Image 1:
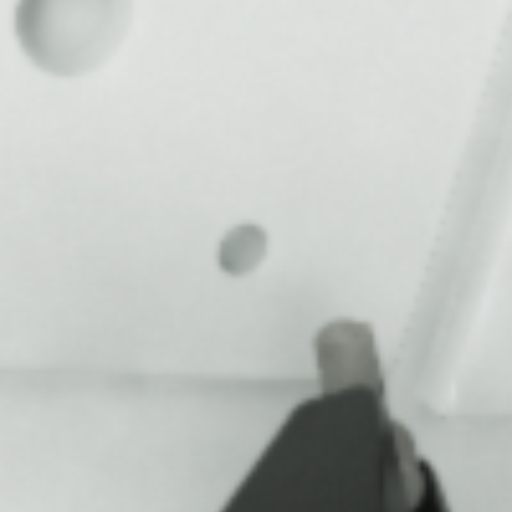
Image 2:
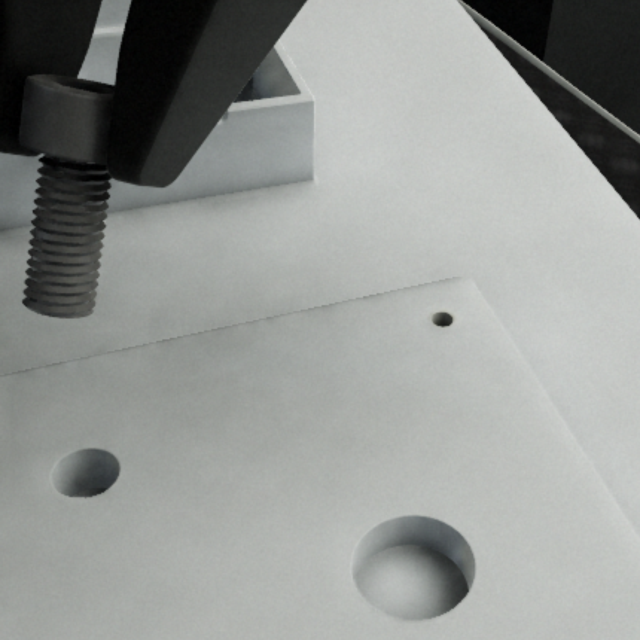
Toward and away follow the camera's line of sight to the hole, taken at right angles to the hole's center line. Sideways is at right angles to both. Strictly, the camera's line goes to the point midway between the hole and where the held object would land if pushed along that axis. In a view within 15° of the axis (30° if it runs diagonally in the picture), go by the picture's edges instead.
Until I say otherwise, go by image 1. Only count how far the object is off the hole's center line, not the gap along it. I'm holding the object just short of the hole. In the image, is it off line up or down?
down
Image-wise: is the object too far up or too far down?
Too far down
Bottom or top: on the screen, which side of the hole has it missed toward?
bottom
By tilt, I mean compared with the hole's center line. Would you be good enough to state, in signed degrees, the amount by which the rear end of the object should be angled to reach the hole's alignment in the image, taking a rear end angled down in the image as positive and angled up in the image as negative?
-27°
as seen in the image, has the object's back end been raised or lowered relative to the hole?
it's been lowered.
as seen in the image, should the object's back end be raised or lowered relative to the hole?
it should be raised.
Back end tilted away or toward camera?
toward
